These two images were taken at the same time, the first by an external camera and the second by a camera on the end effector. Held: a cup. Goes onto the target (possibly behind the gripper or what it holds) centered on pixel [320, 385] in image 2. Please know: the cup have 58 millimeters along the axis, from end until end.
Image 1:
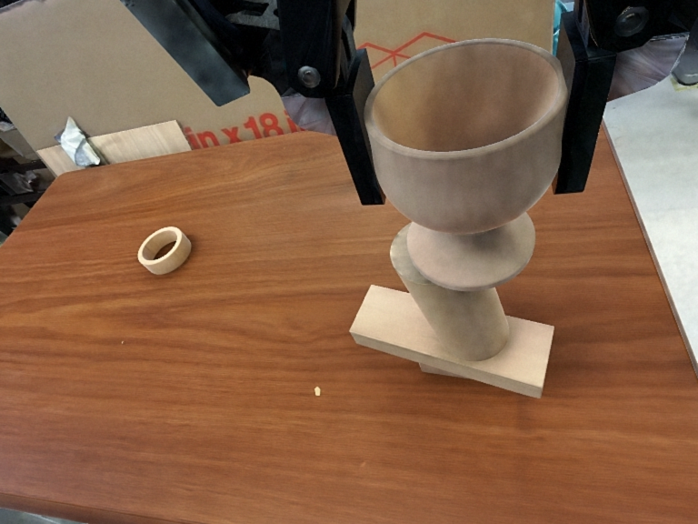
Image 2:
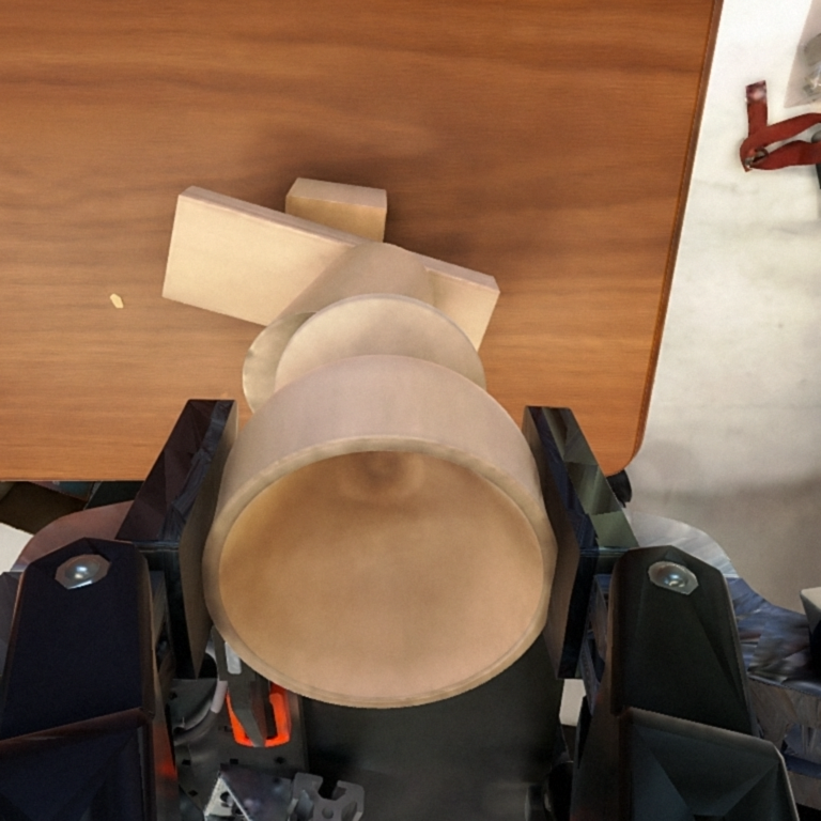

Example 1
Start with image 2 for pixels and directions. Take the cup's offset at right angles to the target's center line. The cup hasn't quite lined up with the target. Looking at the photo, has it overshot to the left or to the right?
It has overshot to the right.
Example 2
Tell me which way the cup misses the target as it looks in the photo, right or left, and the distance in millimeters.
Right, 12.1 millimeters
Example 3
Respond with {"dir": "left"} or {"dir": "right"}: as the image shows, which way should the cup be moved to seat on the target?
{"dir": "left"}
